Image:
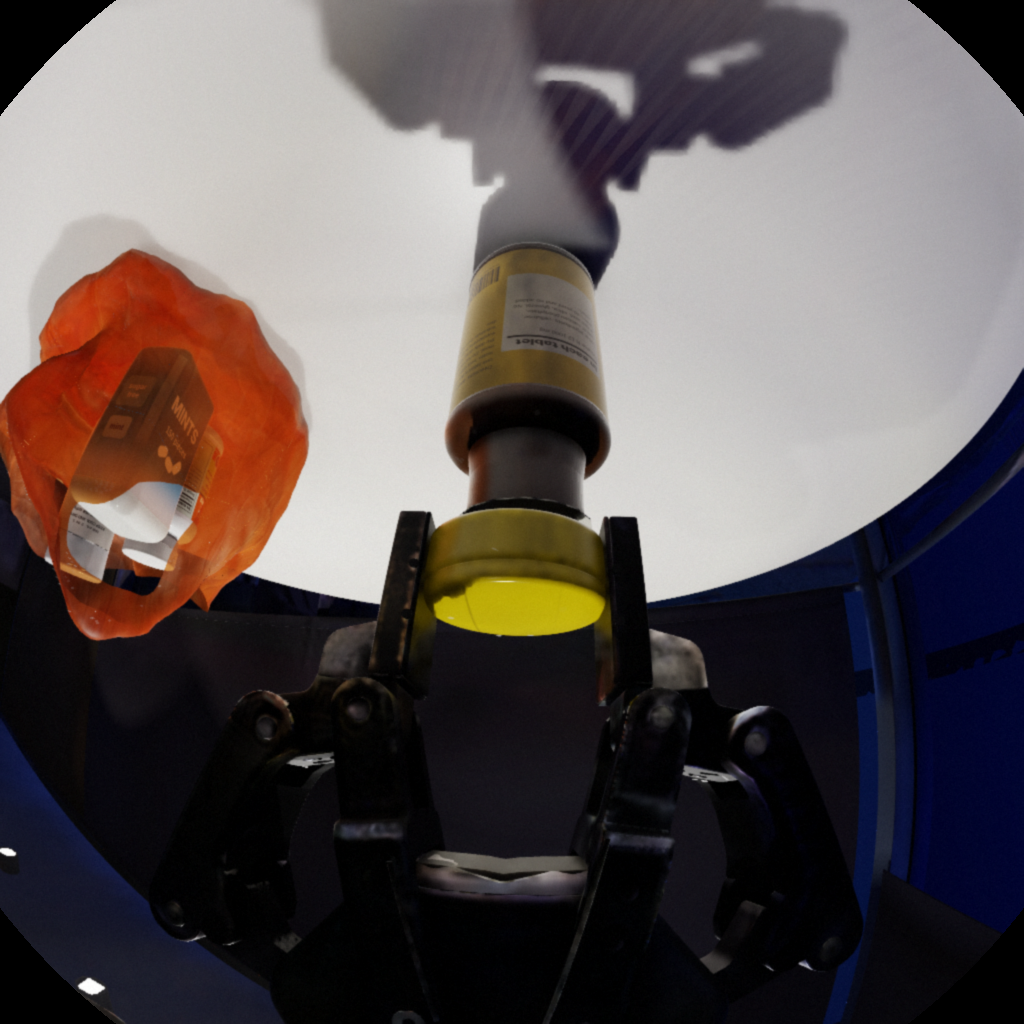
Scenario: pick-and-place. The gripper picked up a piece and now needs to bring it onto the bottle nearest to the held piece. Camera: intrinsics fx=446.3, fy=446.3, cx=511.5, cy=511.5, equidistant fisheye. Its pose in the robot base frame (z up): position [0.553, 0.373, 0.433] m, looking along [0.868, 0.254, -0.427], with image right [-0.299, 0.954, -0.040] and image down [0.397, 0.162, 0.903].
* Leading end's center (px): (516, 553)
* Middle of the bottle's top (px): (524, 529)
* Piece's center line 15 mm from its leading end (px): (514, 616)
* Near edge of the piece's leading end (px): (517, 508)
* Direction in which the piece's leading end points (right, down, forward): [0.04, -0.86, 0.51]
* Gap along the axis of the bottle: 13 mm
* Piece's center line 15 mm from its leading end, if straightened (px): (514, 617)

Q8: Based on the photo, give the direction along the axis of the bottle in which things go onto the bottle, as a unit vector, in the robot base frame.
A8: [0.00, 0.00, -1.00]

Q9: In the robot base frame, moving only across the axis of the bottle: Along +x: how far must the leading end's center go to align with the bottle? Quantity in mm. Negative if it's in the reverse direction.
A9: 15

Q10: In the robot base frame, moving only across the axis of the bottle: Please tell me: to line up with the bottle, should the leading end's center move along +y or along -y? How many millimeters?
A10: +y, 7 mm

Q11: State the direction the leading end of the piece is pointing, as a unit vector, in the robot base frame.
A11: [0.09, 0.03, -1.00]

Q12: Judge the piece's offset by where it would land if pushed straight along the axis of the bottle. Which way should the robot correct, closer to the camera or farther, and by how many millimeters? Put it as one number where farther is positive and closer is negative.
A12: +16 mm

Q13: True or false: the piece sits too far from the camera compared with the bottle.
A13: False

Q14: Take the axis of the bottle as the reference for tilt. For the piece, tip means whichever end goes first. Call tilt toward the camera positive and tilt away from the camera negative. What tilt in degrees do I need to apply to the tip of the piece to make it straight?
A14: +5.2°

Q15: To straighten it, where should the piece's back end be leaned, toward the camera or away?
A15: It should be leaned away from the camera.

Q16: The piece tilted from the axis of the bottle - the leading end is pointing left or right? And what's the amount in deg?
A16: Right, 0.1°
